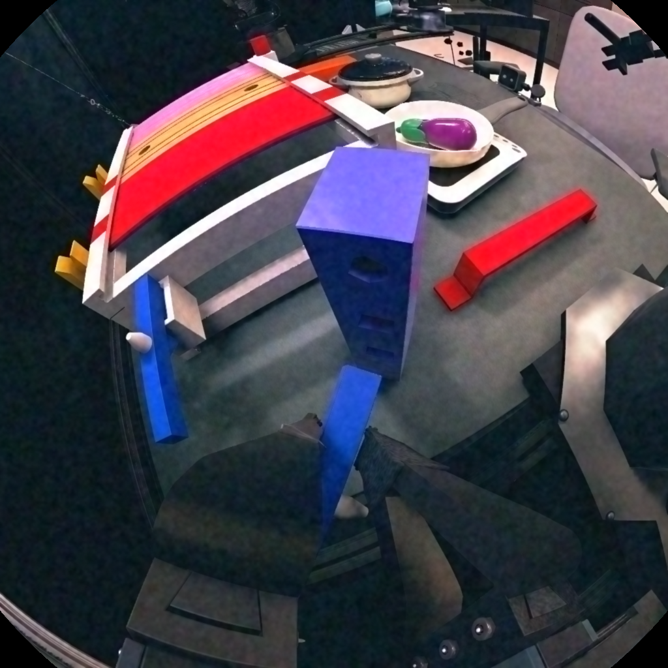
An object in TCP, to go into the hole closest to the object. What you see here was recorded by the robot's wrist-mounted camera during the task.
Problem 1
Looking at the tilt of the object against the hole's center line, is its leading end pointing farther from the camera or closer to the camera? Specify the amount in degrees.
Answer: Closer, 6°
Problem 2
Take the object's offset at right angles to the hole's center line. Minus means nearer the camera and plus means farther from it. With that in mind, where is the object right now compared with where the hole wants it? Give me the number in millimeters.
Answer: -10.4 mm
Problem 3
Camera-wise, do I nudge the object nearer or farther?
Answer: farther
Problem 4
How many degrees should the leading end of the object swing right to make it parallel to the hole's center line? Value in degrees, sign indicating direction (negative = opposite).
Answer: -2
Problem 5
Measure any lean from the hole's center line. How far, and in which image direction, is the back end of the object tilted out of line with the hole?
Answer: 2° to the left
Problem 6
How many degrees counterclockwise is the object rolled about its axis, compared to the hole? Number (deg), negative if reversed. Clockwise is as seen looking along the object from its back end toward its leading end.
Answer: -19
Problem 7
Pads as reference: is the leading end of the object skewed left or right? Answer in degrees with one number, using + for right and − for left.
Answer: 3
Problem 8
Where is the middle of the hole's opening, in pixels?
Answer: [374, 324]
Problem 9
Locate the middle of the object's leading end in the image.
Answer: [361, 371]
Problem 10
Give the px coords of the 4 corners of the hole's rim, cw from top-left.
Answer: [353, 312], [394, 321], [394, 334], [357, 326]
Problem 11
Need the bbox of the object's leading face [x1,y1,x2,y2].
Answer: [342, 364, 382, 377]
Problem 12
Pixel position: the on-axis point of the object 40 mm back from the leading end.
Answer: [328, 468]
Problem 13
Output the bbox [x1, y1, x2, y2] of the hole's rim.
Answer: [353, 312, 394, 334]
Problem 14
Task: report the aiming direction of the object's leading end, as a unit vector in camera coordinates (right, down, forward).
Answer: [0.32, -0.93, 0.19]
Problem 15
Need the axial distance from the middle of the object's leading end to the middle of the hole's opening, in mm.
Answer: 24.1 mm
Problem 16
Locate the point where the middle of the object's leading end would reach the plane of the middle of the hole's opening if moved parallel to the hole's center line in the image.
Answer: [377, 315]
